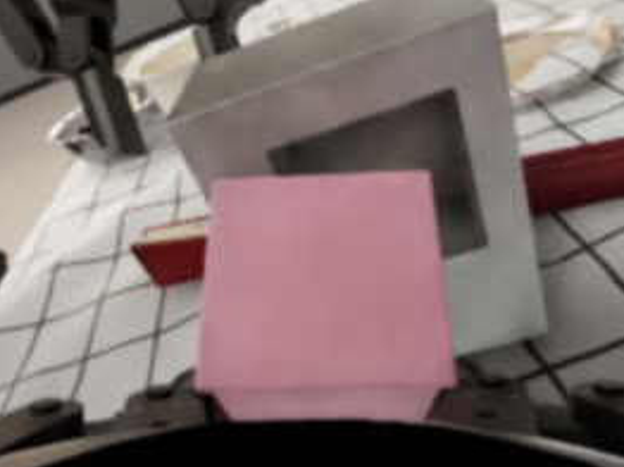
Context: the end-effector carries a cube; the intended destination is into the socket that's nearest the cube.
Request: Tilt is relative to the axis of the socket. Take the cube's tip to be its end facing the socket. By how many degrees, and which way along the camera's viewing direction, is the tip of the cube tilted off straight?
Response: 26° toward the camera
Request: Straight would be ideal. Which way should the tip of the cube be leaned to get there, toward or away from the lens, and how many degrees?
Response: Away from the lens, 26°
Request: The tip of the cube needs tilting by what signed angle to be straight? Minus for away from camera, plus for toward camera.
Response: -26°
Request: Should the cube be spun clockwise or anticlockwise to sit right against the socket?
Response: anticlockwise
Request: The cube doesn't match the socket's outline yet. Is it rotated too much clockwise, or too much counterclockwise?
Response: It's rotated too much clockwise.
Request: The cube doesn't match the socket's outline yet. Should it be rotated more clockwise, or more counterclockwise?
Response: It should be rotated more counterclockwise.
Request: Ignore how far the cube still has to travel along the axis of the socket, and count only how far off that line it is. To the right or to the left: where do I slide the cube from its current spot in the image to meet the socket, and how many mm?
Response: To the right, 17.4 mm
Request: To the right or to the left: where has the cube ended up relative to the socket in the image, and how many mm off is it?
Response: To the left, 17.4 mm
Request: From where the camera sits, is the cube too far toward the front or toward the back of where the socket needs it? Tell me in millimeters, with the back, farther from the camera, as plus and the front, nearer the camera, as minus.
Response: -2.6 mm
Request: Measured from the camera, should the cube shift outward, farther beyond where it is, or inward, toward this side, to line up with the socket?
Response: Outward
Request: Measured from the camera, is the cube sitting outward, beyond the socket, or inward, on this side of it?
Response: Inward
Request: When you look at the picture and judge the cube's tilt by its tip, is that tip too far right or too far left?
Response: The tip is too far right.
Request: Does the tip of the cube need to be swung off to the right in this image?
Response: No.
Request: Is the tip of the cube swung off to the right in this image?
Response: Yes.
